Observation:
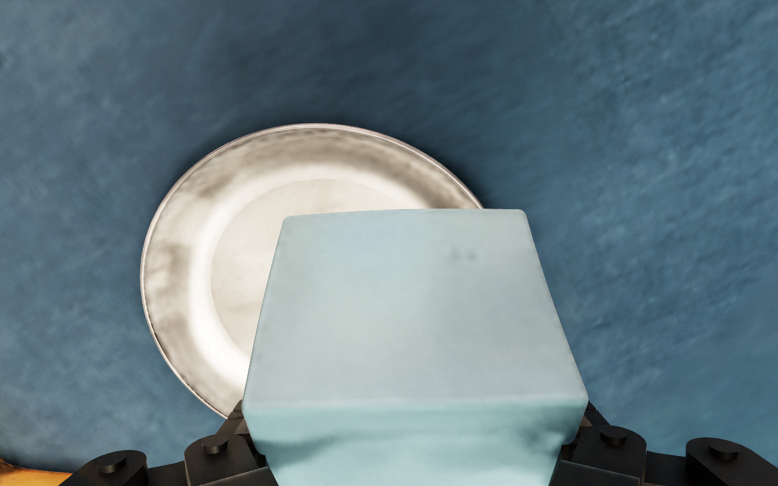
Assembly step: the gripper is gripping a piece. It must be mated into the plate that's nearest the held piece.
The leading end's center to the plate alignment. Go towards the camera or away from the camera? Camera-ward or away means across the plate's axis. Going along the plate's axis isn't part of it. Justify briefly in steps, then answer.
Leading end at (407, 290), plate at (326, 310)
Gap along the axis ≈ 11.7 mm
Pushed straight in, it lands at (407, 275)
Its miss has a component of 45.8 px towards the camera
Scale that way ≈ 2.41 px/mm
Offset = 45.8 / 2.41 = 19.0 mm
Answer: Away
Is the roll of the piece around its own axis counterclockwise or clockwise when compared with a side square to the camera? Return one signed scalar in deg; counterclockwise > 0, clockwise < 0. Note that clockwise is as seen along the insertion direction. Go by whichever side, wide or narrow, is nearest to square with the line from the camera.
-2
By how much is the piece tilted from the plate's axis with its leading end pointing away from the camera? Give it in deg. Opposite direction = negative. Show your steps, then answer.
If it were straight, the piece would be seen about 28° from end-on
It's seen about 44° from end-on
Its rear end leans 44 - 28 = 16° away from the camera, so its leading end points towards the camera
Answer: -16
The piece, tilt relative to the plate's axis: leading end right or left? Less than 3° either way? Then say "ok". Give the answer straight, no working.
Left
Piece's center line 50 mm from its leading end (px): (415, 423)
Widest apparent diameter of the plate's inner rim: 365 px
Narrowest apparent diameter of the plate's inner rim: 314 px
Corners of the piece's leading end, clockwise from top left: (283, 210), (529, 201), (504, 353), (312, 360)
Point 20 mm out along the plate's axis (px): (318, 341)
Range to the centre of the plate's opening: 19.6 cm
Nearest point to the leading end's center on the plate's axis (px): (321, 327)
